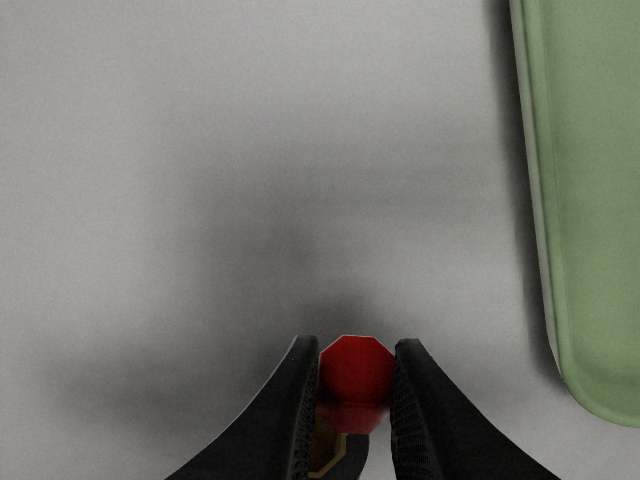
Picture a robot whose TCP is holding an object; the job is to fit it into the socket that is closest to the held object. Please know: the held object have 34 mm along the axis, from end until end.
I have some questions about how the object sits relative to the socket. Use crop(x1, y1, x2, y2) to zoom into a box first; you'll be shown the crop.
crop(230, 220, 490, 480)
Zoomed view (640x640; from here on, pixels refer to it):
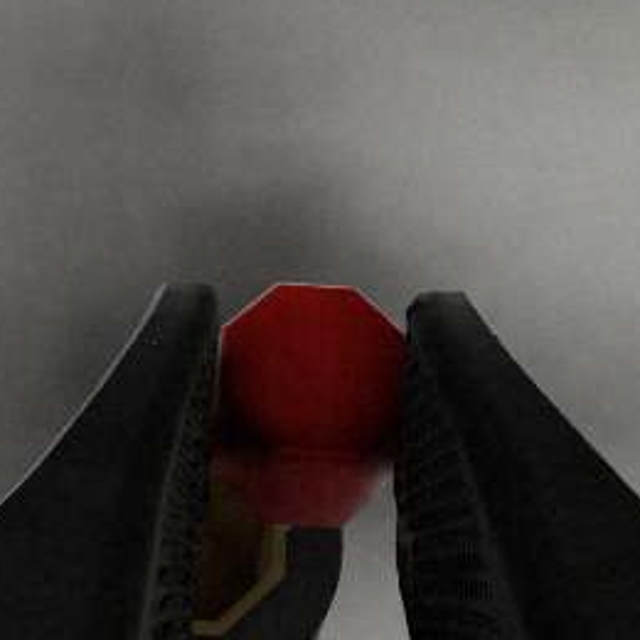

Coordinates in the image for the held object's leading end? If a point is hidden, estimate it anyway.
(282, 522)

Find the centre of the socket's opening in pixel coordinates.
(183, 525)

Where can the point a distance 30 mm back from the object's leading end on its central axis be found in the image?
(313, 388)

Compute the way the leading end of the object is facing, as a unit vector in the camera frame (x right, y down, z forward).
[-0.05, 0.67, 0.74]

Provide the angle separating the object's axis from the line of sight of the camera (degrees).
22 deg

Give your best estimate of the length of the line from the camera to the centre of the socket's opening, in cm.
16.0 cm

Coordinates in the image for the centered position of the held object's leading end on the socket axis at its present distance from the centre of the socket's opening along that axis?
(190, 472)

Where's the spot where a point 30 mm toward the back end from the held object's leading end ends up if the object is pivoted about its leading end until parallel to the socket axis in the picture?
(319, 386)

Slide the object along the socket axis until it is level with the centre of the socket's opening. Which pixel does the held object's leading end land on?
(268, 572)

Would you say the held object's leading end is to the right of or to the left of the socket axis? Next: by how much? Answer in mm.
Right, 11 mm

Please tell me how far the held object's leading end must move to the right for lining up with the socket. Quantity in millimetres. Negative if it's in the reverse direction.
-11

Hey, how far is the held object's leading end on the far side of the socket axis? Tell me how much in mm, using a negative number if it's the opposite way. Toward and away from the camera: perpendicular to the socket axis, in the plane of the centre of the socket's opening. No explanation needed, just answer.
-3

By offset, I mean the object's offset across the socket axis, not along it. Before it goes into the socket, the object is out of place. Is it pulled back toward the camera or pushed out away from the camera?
Pulled back

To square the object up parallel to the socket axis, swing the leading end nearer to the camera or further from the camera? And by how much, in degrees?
Nearer, 1 deg

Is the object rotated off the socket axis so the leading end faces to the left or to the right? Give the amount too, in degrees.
Right, 1 deg
